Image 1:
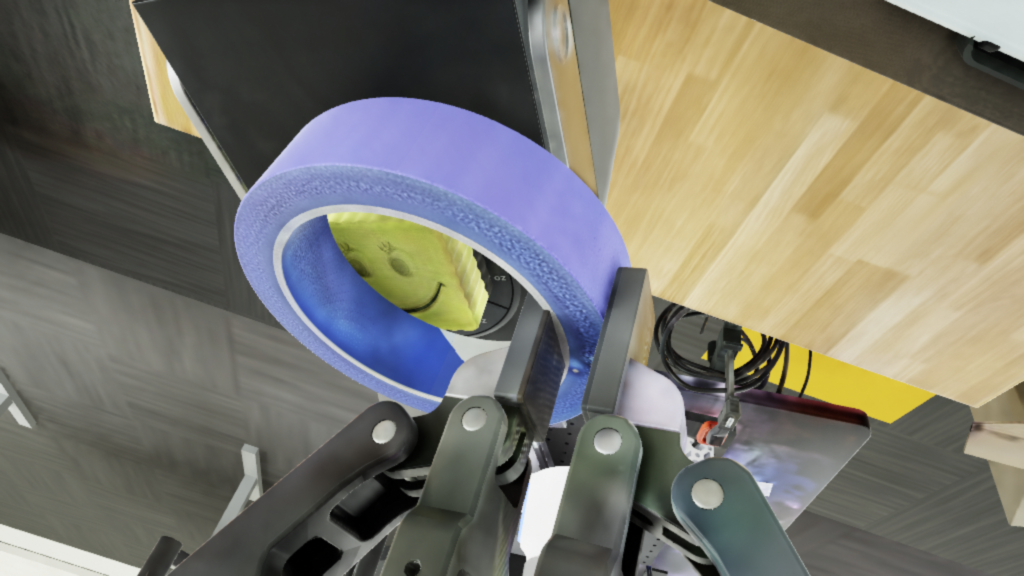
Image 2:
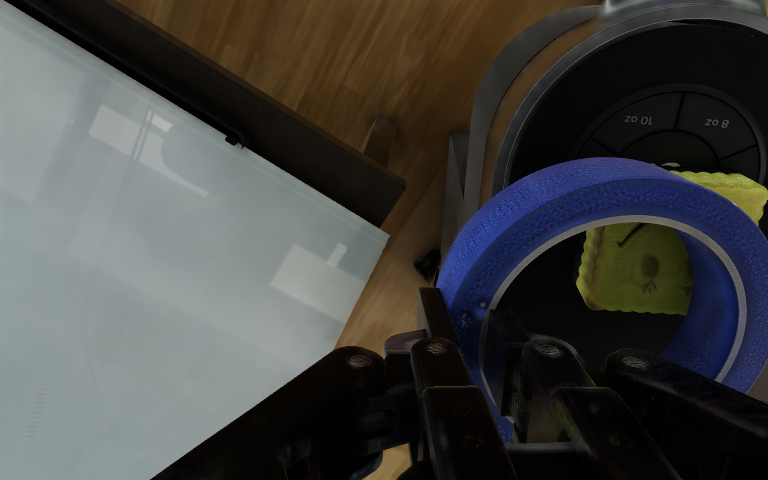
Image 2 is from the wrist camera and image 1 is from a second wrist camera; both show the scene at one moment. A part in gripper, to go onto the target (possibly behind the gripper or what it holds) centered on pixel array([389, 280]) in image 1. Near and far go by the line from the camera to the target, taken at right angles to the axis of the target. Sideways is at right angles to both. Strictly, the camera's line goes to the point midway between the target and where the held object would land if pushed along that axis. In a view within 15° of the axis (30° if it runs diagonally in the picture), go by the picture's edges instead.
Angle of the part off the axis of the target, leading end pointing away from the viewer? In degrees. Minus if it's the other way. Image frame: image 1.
-5.8
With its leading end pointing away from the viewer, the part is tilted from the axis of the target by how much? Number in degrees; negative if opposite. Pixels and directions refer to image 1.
-5.8
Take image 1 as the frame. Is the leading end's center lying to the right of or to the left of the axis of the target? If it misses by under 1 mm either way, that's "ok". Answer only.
Right
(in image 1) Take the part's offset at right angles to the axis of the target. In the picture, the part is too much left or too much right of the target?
Too much right
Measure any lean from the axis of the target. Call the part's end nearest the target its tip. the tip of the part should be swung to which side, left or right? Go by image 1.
left
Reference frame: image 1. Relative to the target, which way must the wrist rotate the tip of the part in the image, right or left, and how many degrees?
Left, 3.2 degrees
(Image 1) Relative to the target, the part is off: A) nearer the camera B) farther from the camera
A
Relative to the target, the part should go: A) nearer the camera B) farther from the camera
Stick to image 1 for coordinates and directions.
B
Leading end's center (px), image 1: (451, 257)
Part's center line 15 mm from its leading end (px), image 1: (431, 297)
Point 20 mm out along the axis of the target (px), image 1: (366, 326)
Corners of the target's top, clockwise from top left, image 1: (287, 223), (438, 217), (482, 332), (350, 329)
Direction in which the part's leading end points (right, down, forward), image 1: [0.30, -0.74, 0.60]
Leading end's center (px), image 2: (580, 304)
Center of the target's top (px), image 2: (672, 252)
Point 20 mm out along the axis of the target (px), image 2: (700, 280)
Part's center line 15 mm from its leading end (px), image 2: (598, 326)
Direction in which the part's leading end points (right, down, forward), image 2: [-0.03, -0.36, 0.93]
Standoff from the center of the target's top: 8 mm
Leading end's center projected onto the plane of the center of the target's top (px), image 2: (574, 291)
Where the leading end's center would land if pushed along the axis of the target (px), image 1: (459, 237)
